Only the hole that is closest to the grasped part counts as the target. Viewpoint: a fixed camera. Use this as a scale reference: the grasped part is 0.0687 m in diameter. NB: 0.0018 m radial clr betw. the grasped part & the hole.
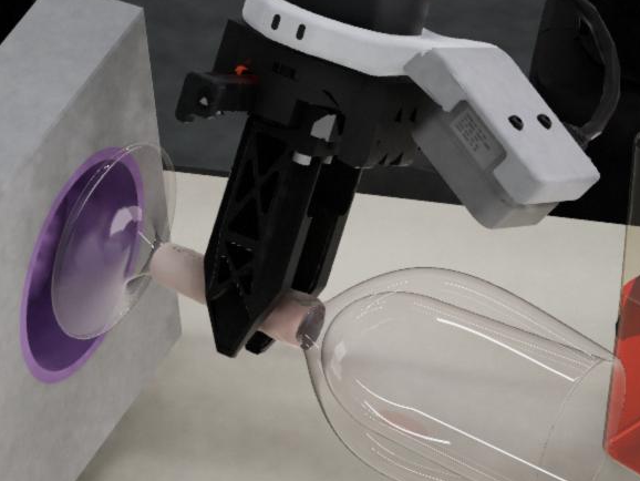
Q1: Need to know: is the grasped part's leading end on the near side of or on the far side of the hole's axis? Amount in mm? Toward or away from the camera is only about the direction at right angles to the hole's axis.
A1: Far side, 4.3 mm
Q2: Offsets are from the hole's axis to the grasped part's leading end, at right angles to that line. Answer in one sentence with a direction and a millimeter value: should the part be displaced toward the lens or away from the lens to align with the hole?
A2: It should be displaced 4.3 mm toward the lens.
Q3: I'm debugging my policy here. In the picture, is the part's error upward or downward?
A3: Upward
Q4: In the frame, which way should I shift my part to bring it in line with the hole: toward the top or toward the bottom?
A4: bottom
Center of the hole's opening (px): (83, 265)
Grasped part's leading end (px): (111, 239)
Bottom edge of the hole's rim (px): (48, 370)
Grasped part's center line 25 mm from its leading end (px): (174, 266)
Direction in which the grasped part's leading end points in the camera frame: [-0.82, -0.37, 0.44]
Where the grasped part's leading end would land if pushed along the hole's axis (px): (99, 235)
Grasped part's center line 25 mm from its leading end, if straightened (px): (178, 261)
